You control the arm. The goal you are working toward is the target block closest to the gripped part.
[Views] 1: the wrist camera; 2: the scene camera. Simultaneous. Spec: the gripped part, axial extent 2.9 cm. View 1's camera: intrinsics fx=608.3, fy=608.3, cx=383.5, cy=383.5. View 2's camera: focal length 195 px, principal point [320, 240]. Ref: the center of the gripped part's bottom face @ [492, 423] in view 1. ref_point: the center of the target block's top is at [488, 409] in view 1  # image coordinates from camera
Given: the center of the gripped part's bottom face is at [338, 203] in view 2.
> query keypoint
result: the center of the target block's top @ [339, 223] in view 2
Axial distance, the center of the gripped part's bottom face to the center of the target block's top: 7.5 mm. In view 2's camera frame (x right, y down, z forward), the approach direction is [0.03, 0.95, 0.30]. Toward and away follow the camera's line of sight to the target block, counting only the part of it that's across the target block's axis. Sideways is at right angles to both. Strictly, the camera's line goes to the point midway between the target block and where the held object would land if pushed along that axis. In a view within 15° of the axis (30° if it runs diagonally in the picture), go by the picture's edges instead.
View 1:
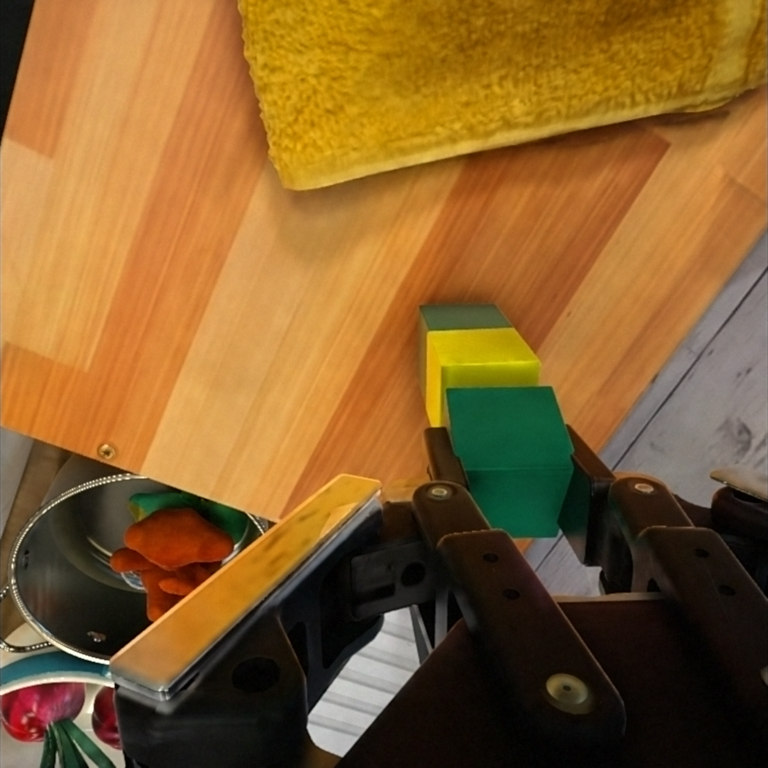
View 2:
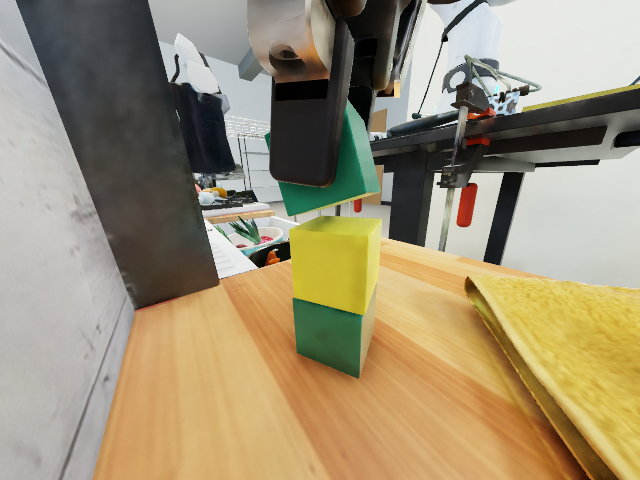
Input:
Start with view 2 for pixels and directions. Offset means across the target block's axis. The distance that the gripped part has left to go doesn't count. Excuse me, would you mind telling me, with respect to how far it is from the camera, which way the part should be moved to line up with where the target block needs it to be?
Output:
Nearer the camera
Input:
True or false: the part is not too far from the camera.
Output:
False
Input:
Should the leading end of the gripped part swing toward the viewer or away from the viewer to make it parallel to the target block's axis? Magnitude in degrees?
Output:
away, 9.0 deg
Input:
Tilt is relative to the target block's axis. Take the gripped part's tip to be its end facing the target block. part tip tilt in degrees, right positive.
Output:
14.9
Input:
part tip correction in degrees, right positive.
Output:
-14.9
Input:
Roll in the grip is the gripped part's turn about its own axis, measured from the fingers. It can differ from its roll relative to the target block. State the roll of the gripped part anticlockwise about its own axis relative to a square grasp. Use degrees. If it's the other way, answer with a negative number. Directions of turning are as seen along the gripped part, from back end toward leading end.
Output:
0.4
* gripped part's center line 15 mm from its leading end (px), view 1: [501, 463]
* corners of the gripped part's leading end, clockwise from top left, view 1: [445, 386], [552, 384], [535, 456], [439, 457]
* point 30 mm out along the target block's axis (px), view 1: [516, 463]
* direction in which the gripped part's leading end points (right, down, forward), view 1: [-0.02, -0.67, 0.74]
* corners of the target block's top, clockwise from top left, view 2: [287, 228], [320, 215], [382, 218], [368, 236]
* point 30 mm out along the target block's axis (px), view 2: [339, 139]
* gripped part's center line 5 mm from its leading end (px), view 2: [334, 191]
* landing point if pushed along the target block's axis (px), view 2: [338, 222]
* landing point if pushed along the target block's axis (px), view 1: [486, 411]
